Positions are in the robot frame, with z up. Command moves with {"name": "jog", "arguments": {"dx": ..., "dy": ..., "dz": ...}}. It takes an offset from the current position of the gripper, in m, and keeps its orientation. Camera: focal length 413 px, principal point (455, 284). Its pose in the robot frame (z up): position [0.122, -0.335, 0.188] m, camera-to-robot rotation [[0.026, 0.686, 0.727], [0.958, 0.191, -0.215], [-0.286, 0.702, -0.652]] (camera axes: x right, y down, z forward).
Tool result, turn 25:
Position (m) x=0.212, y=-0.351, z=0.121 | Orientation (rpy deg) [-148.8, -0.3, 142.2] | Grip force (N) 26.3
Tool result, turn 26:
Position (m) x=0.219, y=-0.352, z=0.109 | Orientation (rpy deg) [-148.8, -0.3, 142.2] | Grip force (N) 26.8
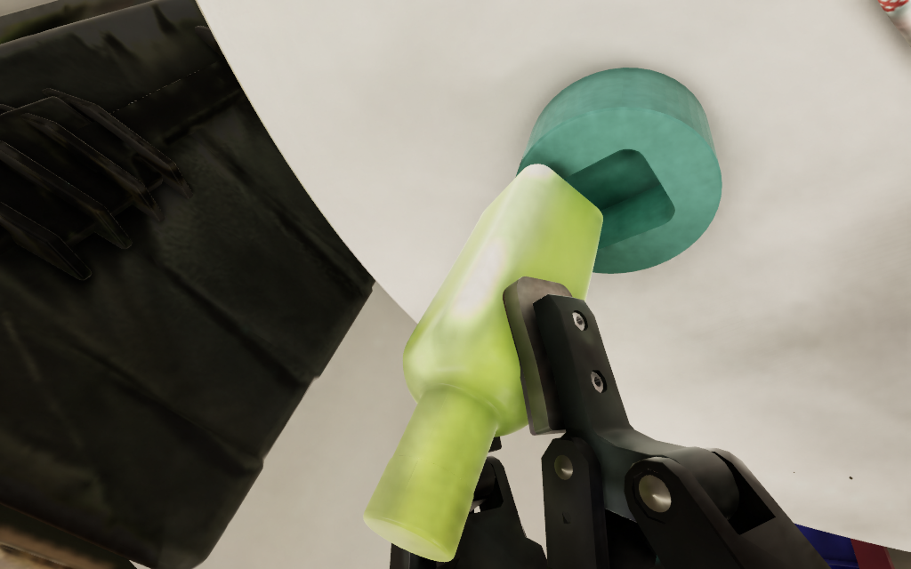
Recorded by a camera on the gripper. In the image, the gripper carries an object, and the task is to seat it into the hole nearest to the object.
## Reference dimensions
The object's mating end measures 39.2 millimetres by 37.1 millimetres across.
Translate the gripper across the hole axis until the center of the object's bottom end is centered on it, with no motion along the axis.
{"name": "jog", "arguments": {"dx": -0.003, "dy": 0.025, "dz": 0.000}}
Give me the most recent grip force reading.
26.8 N
